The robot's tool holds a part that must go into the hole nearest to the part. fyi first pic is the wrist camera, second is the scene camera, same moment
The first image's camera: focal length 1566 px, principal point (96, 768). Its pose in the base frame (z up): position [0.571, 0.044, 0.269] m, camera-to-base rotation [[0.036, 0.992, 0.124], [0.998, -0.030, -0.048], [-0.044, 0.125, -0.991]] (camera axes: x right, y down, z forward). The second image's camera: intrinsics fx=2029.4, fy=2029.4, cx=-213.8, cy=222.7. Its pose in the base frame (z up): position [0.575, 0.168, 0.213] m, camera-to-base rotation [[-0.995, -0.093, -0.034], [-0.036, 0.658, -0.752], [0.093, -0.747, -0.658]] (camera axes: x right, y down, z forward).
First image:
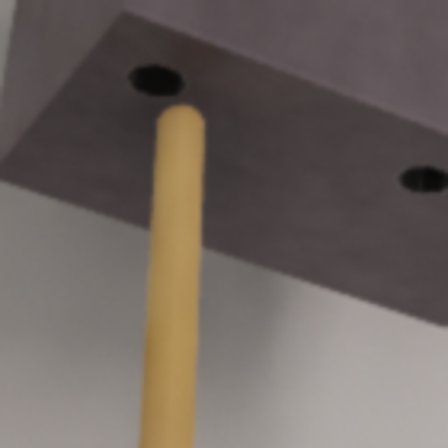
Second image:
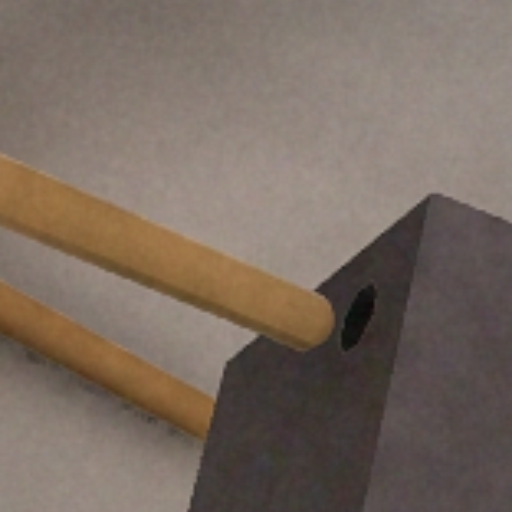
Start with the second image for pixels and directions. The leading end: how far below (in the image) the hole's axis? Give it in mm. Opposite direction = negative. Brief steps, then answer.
Leading end at (324, 328), hole at (358, 317)
Gap along the axis ≈ 3.0 mm
Pushed straight in, it lands at (357, 342)
Its miss has a component of 23.1 px toward the bottom of the picture
Scale that way ≈ 12.13 px/mm
Offset = 23.1 / 12.13 = 1.9 mm
Answer: +1.9
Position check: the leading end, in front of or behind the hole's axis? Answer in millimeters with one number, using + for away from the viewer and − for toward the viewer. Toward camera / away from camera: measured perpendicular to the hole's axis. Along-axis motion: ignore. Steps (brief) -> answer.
The second image: leading end at (324, 328), hole at (358, 317)
The first image: leading end at (181, 113), hole at (156, 81)
Let g be the gap along the axis, d the offset away from the second image's camera, and s the offset downward in the second image
s ≈ 1.9 mm
In the second image it looks 2.1 mm out along the axis: 0.95 g + 0.31 d = 2.1
In the first image it looks 3.0 mm across the axis (right is positive): -0.75 d + 0.66 s = 3.0
Solving: g = 3.0 mm, d = -2.3 mm
Answer: -2.3
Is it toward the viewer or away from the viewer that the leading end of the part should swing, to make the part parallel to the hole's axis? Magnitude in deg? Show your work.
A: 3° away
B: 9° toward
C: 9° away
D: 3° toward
If it were straight, the part would be seen about 73° from end-on
It's seen about 64° from end-on
Its rear end leans 73 - 64 = 9° toward the viewer, so its leading end points away from the viewer
Answer: B
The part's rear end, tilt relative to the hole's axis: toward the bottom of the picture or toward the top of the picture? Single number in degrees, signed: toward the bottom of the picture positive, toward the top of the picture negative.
-1
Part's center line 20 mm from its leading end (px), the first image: (173, 291)
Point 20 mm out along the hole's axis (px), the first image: (127, 266)
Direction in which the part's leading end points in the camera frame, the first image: [0.05, -0.98, 0.20]
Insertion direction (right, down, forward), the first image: [0.15, -0.98, 0.09]
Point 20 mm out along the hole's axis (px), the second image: (136, 228)
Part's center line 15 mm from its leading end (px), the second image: (164, 260)
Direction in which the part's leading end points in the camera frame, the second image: [0.91, 0.38, 0.19]
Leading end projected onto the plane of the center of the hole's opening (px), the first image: (185, 85)
